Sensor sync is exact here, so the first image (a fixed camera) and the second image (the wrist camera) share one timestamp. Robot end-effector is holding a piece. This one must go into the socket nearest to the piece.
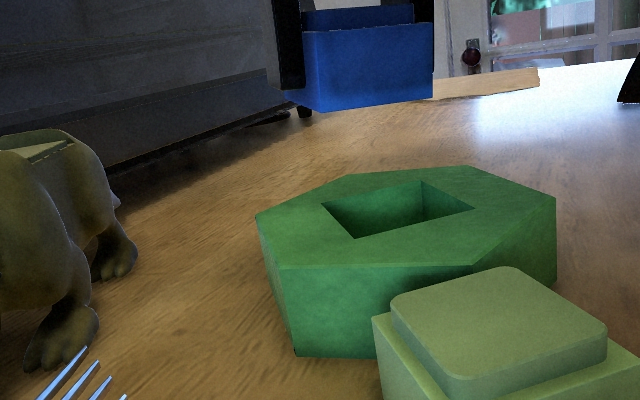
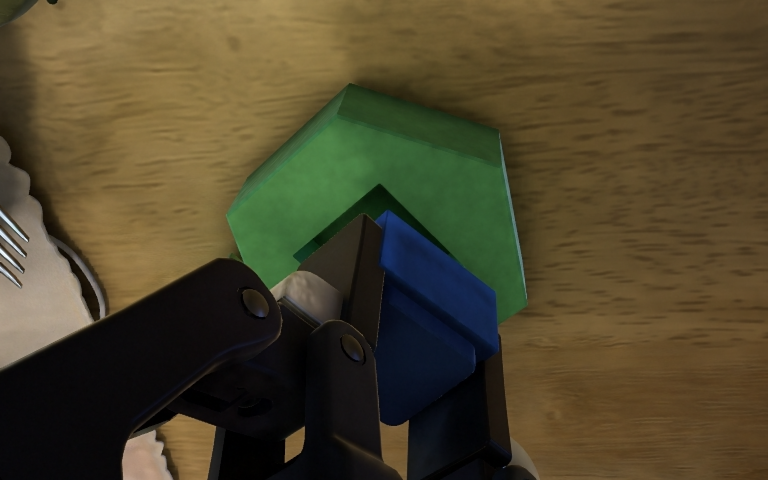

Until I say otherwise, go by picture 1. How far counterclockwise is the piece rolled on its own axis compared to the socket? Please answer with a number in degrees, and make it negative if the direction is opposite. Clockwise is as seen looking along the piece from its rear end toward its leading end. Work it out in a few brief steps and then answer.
Across its leading end, its midline runs from (300, 105) to (404, 92)
Matched to the socket, that would run from (299, 104) to (406, 92)
So it's rolled about 5° counterclockwise
Answer: +5
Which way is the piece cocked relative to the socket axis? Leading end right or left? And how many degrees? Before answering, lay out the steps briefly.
Leading end at (354, 98)
20 mm back along its center line: (350, 24)
If it were straight, that would be at (344, 25)
The difference has a component of 6.4 px right
At about 3.69 px/mm, that's 6.4 / 3.69 = 1.7 mm
Its rear end leans asin(1.7 / 20) = 5° that way, so its leading end points left
Answer: Left, 5°
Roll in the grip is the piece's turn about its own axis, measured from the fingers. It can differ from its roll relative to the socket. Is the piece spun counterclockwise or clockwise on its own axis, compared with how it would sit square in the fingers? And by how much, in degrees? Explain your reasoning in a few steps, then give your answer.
Across its leading end, its midline runs from (300, 105) to (404, 92)
Square in the fingers, that would run from (299, 104) to (406, 92)
So it's rolled about 5° counterclockwise
Answer: Counterclockwise, 5°
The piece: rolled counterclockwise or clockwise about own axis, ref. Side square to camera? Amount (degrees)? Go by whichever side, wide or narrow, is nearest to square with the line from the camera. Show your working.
Across its leading end, its midline runs from (300, 105) to (404, 92)
Square to the camera, that would run from (298, 102) to (411, 94)
So it's rolled about 23° counterclockwise
Answer: Counterclockwise, 23°
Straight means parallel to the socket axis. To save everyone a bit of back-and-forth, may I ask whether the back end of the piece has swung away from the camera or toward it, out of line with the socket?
Toward
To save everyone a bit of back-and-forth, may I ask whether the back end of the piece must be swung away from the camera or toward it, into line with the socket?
Away
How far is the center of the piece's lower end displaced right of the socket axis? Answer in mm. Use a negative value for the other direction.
-6.6
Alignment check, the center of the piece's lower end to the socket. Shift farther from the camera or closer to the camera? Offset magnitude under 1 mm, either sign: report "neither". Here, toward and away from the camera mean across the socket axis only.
Closer
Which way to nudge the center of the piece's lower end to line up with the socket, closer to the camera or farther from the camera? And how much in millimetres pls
Closer, 10.7 mm
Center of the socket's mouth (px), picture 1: (391, 205)
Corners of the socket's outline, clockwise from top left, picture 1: (320, 203), (420, 179), (476, 208), (354, 239)
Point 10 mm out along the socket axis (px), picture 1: (387, 171)
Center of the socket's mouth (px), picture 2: (378, 262)
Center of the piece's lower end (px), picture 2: (395, 292)
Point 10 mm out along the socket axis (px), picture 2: (374, 282)
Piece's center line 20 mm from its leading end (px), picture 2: (389, 354)
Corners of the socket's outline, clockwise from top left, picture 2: (291, 255), (379, 182), (466, 268), (377, 332)
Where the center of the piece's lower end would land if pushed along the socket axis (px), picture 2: (404, 228)
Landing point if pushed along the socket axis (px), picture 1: (367, 196)
